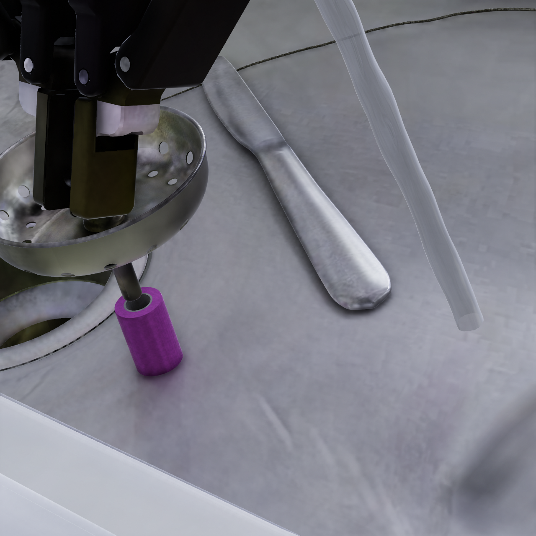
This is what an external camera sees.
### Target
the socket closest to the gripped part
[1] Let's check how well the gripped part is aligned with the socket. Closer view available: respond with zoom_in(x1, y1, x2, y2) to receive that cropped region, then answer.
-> zoom_in(30, 200, 180, 350)
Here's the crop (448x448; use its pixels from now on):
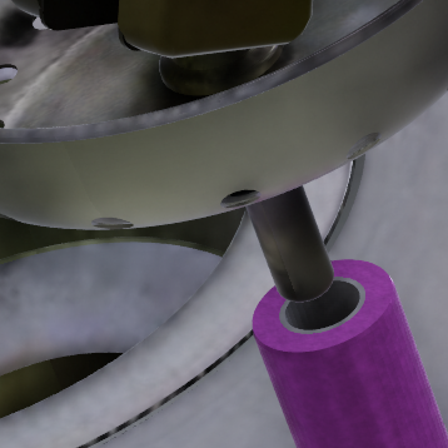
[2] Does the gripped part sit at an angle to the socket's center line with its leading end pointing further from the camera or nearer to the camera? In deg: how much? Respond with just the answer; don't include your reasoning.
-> 0 degrees
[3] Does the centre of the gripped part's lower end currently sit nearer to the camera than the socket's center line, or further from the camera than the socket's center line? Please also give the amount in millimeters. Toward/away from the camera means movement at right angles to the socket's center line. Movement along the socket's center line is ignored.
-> nearer, 4.1 mm
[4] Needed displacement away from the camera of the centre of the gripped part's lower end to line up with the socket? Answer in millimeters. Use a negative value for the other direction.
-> 4.1
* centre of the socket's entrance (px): [322, 305]
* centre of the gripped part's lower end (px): [308, 288]
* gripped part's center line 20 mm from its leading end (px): [256, 148]
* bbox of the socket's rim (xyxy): [285, 280, 359, 330]
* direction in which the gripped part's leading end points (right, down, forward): [0.24, 0.78, 0.57]
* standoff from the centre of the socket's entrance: 5.6 mm
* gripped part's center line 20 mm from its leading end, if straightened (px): [256, 148]
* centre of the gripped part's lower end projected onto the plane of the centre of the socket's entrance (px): [322, 326]
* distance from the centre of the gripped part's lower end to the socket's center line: 4.2 mm
